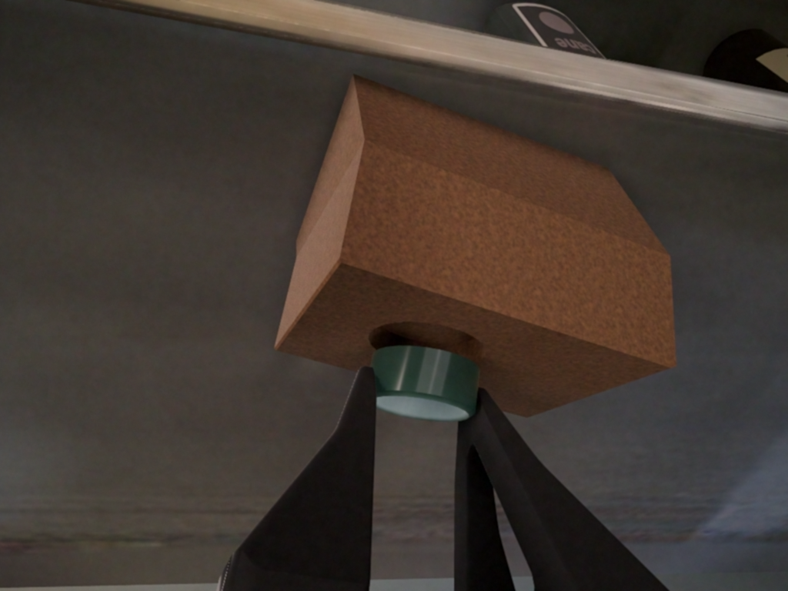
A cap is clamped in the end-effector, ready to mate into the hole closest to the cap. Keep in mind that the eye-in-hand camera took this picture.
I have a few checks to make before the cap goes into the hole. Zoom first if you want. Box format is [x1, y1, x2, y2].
[320, 270, 540, 490]
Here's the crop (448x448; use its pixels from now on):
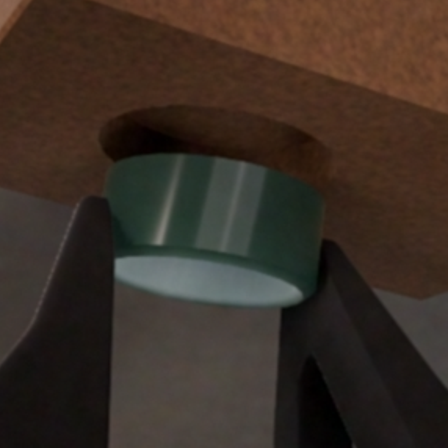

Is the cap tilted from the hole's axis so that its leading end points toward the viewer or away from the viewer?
Toward

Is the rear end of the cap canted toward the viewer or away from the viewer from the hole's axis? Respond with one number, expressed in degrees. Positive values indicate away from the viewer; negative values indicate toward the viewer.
+4

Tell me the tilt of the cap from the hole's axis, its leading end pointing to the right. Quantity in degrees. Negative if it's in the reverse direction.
0

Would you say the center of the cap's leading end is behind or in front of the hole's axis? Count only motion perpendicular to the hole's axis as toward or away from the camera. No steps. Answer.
Behind

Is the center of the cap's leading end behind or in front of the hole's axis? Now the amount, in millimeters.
Behind, 5.2 mm
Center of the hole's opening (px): (216, 155)
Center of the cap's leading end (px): (214, 190)
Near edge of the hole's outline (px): (222, 107)
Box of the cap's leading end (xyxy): [105, 154, 324, 223]
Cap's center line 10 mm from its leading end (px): (204, 268)
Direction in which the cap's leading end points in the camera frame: [0.15, -0.91, 0.37]
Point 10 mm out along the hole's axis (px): (206, 232)
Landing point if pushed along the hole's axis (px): (217, 171)
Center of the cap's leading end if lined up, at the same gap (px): (213, 176)
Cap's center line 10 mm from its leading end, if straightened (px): (204, 266)
